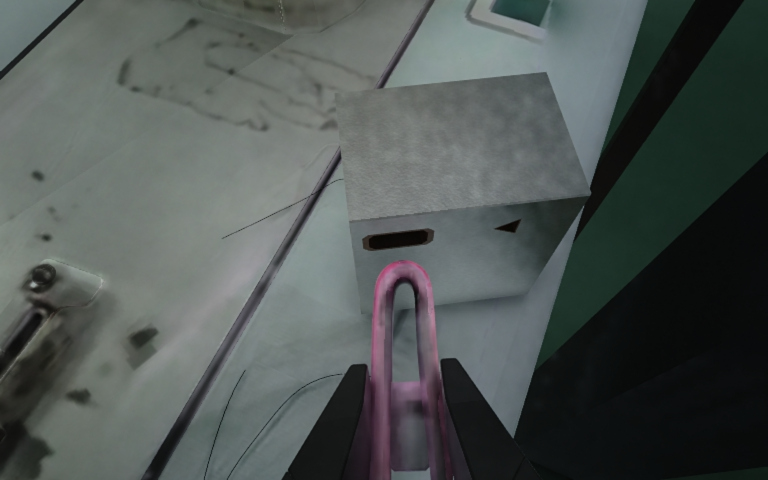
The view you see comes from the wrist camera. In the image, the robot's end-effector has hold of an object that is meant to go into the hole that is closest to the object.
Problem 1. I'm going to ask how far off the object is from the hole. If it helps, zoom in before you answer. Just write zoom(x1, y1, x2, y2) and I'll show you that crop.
zoom(240, 120, 600, 480)
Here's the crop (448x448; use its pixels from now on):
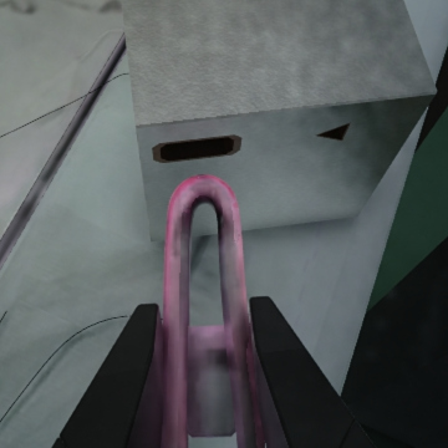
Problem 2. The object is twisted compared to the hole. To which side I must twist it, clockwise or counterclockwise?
Clockwise
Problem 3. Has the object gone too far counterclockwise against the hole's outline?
Yes
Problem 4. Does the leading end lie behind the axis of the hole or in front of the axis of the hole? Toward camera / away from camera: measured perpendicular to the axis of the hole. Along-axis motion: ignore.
In front
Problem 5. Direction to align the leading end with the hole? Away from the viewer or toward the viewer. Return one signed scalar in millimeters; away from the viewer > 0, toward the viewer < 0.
1.6
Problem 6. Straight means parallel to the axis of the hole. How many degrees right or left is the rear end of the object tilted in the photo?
6° left.
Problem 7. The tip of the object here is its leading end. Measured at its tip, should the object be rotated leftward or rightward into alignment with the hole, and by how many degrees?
Leftward, 6°
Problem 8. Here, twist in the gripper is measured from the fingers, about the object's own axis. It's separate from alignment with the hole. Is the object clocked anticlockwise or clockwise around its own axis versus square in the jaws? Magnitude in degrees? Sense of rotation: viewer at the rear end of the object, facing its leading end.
1 degree anticlockwise
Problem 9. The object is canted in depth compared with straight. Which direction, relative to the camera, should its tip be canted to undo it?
Toward the camera
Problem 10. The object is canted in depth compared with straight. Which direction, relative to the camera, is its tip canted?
Away from the camera
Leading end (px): [202, 179]
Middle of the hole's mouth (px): [197, 149]
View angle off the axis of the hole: 63 degrees
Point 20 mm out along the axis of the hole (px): [209, 228]
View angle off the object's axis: 62 degrees
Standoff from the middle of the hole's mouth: 8.6 mm
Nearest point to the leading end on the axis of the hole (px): [202, 182]
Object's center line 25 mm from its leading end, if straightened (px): [219, 285]
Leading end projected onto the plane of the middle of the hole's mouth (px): [197, 146]
